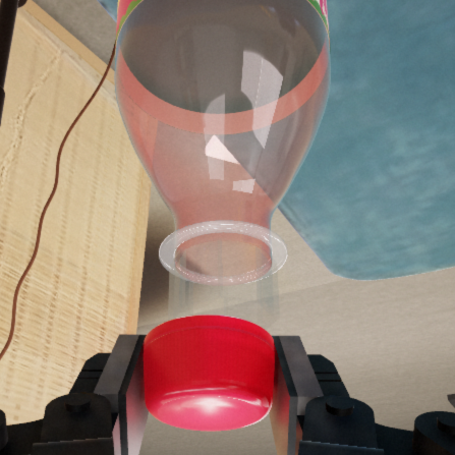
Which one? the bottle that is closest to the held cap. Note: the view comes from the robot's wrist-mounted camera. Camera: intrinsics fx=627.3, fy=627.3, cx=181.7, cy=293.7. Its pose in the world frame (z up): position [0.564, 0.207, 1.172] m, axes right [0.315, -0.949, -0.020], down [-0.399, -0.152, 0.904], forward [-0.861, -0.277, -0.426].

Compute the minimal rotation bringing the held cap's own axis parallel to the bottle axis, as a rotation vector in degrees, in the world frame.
[2, -5, 0]
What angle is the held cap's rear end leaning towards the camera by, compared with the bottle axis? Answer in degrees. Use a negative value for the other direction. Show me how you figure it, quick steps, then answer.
If it were straight, the held cap would be seen about 69° from end-on
It's seen about 64° from end-on
Its rear end leans 69 - 64 = 5° closer to the camera, so its leading end points farther from the camera
Final answer: 5
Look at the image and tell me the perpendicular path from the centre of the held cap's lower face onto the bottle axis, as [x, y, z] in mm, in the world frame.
[7.7, -0.8, 0.0]
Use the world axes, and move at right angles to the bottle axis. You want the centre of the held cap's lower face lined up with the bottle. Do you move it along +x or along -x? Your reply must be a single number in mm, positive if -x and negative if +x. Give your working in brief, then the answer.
Move right ≈ 3.5 mm, along [0.36, -0.93, 0.00]
Move farther from the camera ≈ -6.9 mm, along [-0.93, -0.36, 0.00]
x: 3.5 × 0.36 + -6.9 × -0.93 = 7.7 mm
Final answer: -7.7
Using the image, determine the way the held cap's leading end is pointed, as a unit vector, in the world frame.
[-0.08, -0.03, -1.00]
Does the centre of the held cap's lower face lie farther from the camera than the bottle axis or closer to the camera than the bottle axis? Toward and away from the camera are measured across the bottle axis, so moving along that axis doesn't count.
Farther
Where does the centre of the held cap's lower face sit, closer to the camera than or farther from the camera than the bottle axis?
Farther
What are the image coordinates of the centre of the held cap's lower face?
x=208, y=344
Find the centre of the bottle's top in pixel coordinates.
x=223, y=319
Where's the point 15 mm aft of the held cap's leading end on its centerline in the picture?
x=208, y=402
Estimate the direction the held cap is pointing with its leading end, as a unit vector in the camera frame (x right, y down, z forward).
[0.03, -0.86, 0.50]
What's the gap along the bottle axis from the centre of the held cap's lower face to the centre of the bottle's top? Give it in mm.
3.7 mm
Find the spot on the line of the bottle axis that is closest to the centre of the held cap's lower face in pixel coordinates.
x=223, y=334
